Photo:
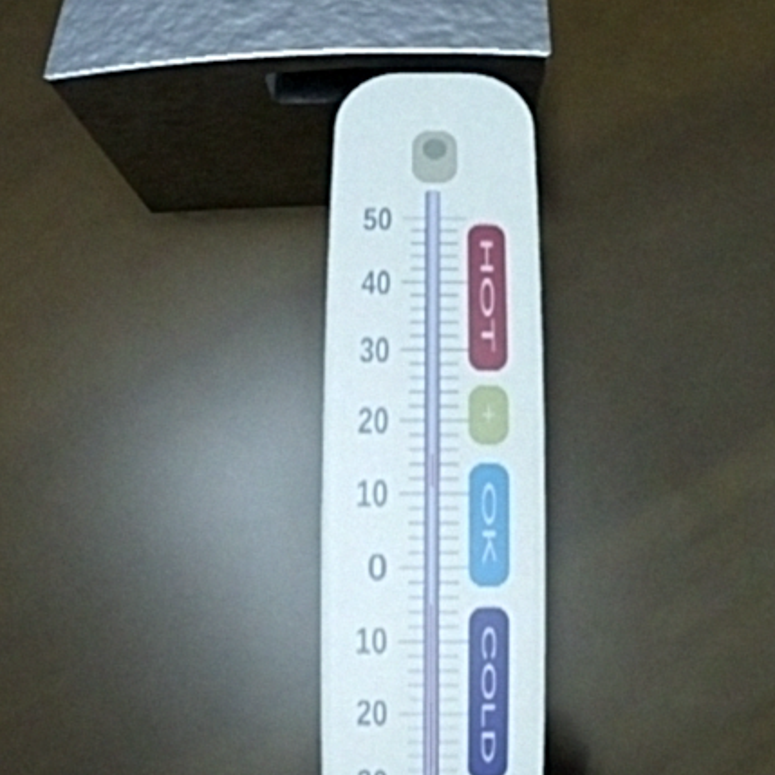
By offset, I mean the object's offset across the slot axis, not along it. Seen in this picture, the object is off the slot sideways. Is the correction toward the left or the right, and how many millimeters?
Toward the left, 12 mm

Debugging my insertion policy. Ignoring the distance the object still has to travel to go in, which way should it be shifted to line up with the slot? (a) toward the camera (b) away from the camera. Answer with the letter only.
b
